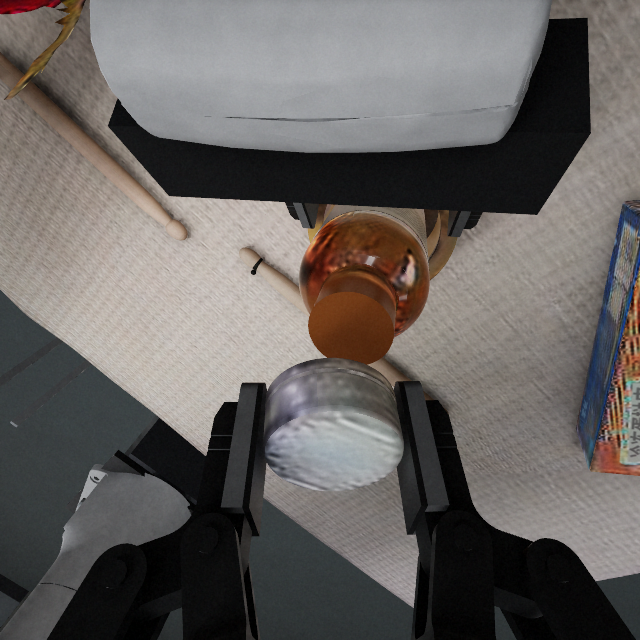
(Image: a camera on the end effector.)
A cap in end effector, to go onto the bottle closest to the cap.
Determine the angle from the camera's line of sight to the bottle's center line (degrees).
32.9°
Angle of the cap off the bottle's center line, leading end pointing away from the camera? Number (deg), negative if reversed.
-5.1
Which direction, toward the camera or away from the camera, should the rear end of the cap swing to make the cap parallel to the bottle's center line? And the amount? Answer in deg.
toward, 5.1°
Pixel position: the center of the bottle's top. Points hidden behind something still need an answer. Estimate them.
[350, 330]
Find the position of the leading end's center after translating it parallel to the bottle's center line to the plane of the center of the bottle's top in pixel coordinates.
[350, 338]
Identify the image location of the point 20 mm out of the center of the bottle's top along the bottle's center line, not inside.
[340, 360]
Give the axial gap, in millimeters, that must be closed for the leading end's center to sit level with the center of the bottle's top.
39 mm
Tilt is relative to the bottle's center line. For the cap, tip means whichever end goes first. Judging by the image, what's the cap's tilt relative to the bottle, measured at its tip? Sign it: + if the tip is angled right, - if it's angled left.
-14.7°
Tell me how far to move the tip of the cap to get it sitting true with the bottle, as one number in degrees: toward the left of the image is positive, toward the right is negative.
-14.7°
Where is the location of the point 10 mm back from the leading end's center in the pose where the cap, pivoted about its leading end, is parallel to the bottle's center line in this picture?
[323, 426]
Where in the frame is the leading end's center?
[330, 403]
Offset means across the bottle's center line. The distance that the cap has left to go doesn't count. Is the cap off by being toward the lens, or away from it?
Away from the lens, 3 mm.
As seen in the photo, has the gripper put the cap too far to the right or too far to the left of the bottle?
It has put it too far to the right.
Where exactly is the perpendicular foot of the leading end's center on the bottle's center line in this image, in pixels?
[329, 395]
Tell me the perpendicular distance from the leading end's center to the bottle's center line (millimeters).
3 mm
